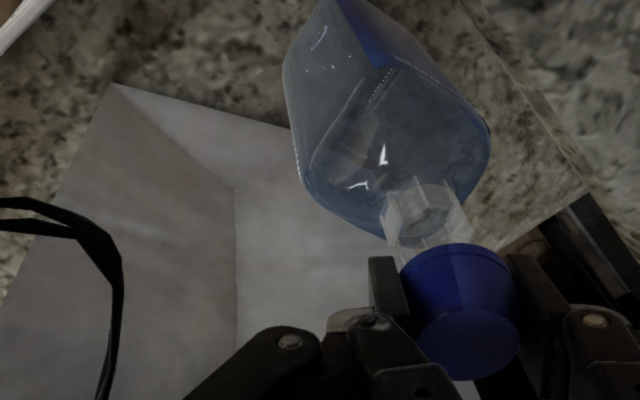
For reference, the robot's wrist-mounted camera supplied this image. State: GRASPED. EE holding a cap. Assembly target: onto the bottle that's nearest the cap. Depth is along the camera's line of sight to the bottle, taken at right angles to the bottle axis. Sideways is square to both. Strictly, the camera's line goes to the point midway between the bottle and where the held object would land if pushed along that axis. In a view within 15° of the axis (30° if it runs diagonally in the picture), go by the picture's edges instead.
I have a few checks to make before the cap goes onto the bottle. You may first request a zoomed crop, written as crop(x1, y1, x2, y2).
crop(320, 130, 550, 360)
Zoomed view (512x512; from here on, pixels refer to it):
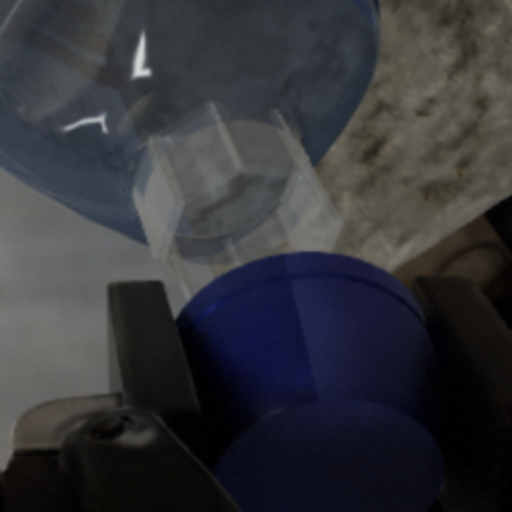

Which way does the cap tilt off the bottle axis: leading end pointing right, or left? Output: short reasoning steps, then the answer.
Leading end at (293, 348)
20 mm back along its center line: (324, 472)
If it were straight, that would be at (345, 467)
The difference has a component of 21.7 px left
At about 9.23 px/mm, that's 21.7 / 9.23 = 2.4 mm
Its tail end leans asin(2.4 / 20) = 7° that way, so its leading end points right
Answer: right

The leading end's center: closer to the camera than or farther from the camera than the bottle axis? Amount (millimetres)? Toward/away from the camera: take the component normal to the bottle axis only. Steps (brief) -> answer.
Leading end at (293, 348), bottle at (249, 242)
Gap along the axis ≈ 23.3 mm
Pushed straight on, it lands at (244, 237)
Its miss has a component of 6.5 px closer to the camera
Scale that way ≈ 5.72 px/mm
Offset = 6.5 / 5.72 = 1.1 mm
Answer: closer, 1.1 mm

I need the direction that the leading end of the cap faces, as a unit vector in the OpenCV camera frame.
[0.01, -0.56, 0.83]

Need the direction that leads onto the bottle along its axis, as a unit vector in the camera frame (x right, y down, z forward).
[-0.10, -0.53, 0.84]

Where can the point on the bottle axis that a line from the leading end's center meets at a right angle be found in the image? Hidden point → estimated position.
(298, 353)
